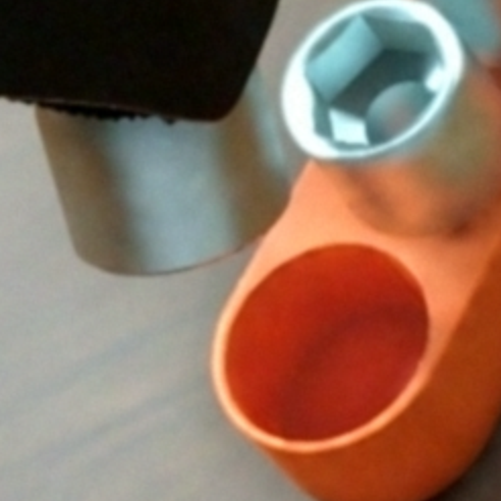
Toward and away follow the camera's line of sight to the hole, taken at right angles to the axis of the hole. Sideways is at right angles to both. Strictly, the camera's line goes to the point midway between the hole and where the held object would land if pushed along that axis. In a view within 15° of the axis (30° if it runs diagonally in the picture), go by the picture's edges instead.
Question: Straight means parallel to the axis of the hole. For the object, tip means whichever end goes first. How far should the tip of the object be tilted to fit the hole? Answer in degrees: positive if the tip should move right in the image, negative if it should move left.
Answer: +23.0°
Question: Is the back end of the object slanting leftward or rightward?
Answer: It slants rightward.
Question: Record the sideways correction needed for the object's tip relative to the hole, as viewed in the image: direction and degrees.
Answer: Right, 23.0°
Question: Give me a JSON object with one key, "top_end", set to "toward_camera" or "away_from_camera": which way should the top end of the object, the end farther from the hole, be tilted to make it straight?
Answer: {"top_end": "toward_camera"}
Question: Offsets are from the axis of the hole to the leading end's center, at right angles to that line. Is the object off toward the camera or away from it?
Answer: away
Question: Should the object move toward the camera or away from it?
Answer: toward
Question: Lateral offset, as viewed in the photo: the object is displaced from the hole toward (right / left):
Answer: Left
